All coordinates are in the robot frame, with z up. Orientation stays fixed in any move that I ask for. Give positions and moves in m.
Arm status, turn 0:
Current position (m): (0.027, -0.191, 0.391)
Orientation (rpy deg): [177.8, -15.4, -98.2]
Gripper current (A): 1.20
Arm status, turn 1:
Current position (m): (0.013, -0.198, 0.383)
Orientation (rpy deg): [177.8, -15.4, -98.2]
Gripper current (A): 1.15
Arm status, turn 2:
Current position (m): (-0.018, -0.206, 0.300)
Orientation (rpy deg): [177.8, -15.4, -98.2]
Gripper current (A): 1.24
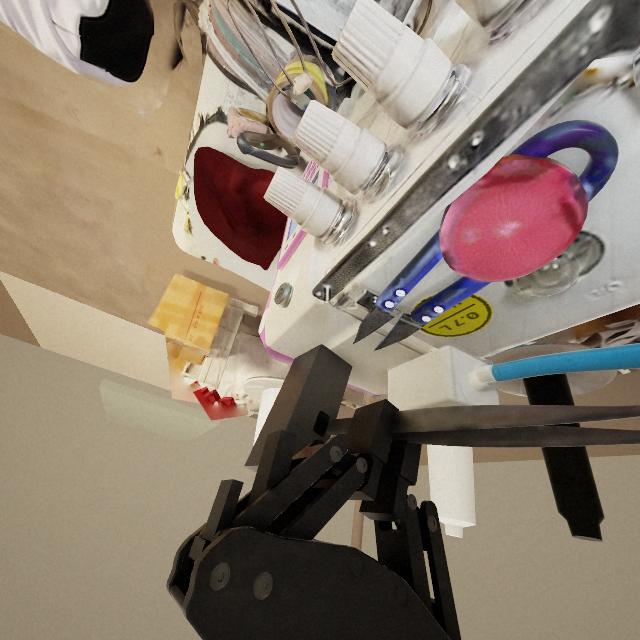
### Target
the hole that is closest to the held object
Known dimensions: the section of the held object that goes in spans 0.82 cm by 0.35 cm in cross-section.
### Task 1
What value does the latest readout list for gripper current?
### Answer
1.24 A

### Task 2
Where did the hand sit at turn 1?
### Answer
(0.013, -0.198, 0.383)
